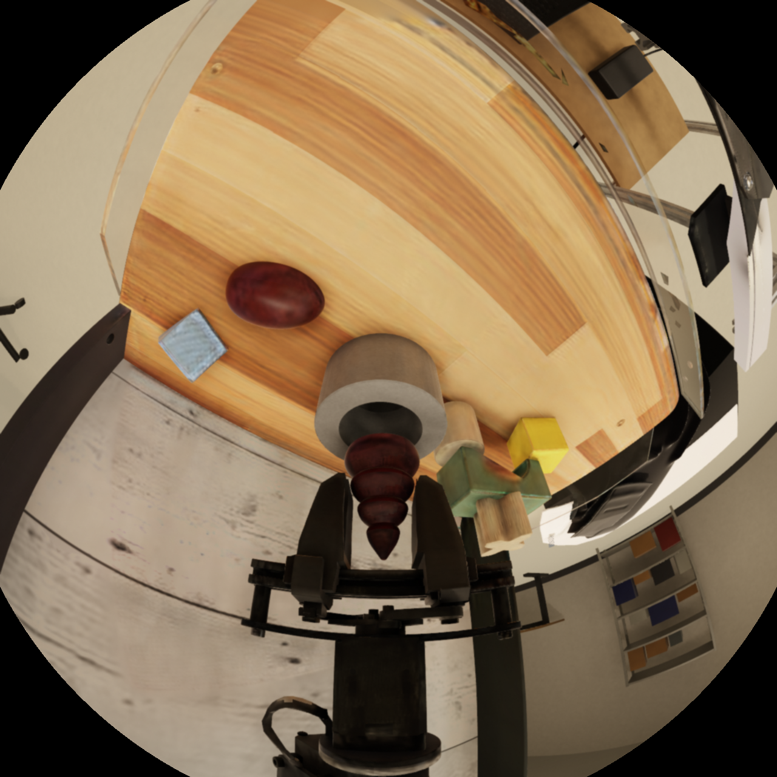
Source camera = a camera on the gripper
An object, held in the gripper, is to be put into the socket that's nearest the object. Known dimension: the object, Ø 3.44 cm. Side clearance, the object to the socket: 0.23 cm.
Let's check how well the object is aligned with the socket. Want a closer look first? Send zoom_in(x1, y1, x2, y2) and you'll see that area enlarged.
zoom_in(280, 360, 520, 600)
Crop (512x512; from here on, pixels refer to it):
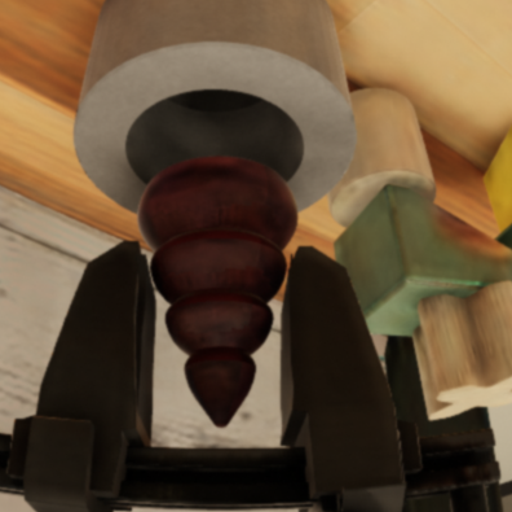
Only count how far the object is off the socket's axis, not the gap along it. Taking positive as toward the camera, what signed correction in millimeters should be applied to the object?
+7 mm
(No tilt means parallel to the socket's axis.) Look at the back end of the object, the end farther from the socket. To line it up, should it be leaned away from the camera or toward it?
Toward it
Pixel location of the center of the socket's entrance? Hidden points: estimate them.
(214,153)
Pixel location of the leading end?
(217,190)
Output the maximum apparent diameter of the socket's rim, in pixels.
179
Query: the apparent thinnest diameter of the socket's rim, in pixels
116
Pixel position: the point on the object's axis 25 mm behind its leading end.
(218,294)
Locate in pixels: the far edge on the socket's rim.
(214,206)
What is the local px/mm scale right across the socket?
4.6
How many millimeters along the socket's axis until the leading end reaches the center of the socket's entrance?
5 mm
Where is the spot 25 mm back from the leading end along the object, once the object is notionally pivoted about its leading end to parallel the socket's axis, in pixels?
(217,290)
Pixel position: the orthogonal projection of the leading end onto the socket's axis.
(214,170)
